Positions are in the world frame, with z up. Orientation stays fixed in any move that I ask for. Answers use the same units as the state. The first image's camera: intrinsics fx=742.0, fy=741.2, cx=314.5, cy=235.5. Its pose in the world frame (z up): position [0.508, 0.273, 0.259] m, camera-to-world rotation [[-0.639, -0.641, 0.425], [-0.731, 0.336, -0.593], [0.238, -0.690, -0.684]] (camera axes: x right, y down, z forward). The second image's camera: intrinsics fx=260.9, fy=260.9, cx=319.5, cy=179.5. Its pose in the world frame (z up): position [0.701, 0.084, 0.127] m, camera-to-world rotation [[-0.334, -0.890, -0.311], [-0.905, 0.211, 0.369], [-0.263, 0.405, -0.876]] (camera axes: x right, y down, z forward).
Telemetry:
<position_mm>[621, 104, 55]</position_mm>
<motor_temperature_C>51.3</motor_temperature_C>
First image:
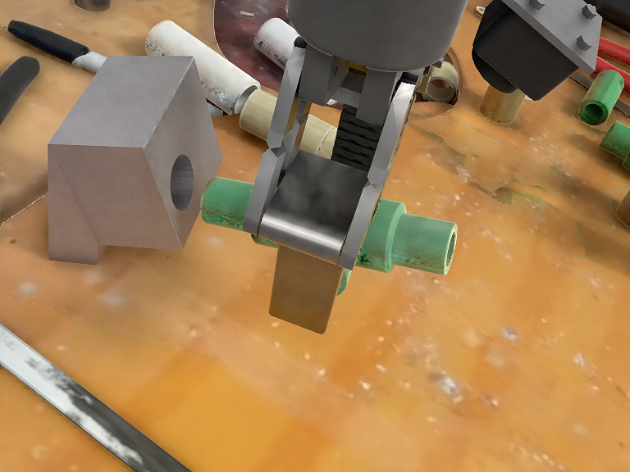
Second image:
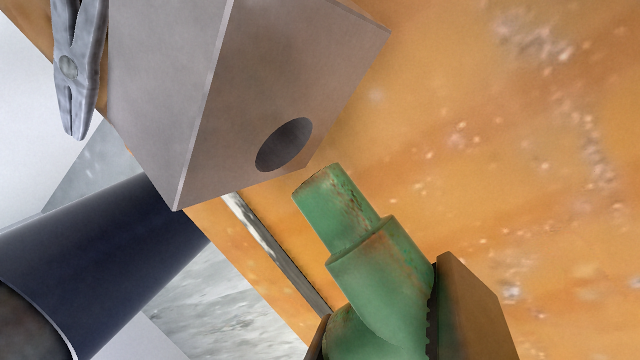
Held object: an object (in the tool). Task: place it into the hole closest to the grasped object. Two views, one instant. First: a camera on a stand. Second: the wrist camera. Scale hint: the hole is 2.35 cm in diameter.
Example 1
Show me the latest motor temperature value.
51.3 C
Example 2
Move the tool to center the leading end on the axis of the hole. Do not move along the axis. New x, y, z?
[625, 102, 60]
